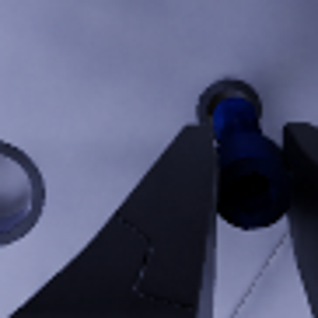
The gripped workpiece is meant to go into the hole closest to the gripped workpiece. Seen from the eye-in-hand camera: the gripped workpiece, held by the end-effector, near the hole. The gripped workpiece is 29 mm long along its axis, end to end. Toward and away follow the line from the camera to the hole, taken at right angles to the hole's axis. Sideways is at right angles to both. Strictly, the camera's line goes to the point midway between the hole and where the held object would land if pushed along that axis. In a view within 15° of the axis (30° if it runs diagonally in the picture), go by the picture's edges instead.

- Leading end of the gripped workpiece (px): [234, 115]
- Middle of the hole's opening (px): [229, 111]
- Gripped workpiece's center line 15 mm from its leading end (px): [242, 151]
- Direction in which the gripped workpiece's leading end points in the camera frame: [0.01, -0.29, 0.96]
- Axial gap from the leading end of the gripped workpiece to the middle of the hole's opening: 0.3 cm
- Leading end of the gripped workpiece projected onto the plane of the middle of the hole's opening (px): [231, 110]
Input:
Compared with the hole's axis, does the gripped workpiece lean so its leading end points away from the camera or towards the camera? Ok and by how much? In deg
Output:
Towards, 5°
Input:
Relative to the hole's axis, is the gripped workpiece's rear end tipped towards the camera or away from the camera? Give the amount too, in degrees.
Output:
Away, 5°
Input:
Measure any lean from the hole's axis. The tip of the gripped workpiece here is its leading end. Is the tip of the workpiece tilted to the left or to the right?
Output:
The tip is tilted to the right.
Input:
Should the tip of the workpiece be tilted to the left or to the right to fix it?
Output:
The tip should be tilted to the left.
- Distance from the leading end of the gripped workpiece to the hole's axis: 0.0 cm
